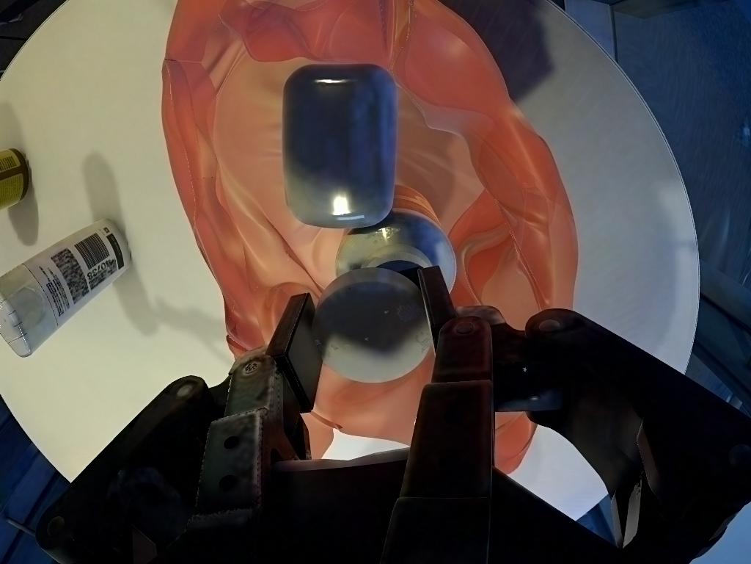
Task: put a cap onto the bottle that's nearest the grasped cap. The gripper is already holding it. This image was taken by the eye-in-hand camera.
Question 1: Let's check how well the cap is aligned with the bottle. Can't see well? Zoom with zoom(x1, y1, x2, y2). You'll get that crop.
zoom(260, 220, 460, 420)
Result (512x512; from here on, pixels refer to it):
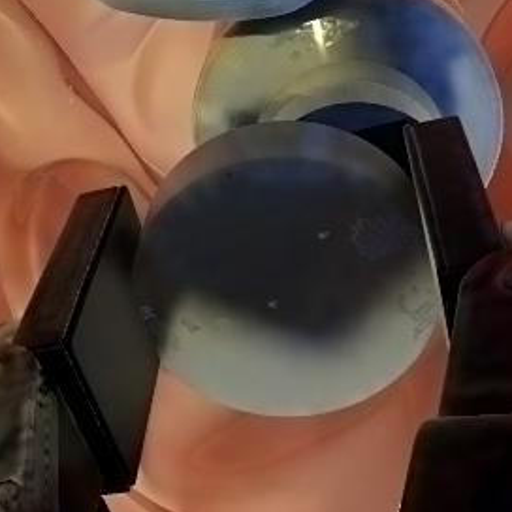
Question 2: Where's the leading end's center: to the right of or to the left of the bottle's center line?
left
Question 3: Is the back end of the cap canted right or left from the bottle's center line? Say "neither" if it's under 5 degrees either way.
neither
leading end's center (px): (287, 254)
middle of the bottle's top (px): (354, 194)
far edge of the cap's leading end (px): (294, 369)
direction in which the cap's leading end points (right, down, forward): [0.00, -0.43, 0.90]
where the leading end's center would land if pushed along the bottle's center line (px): (289, 183)
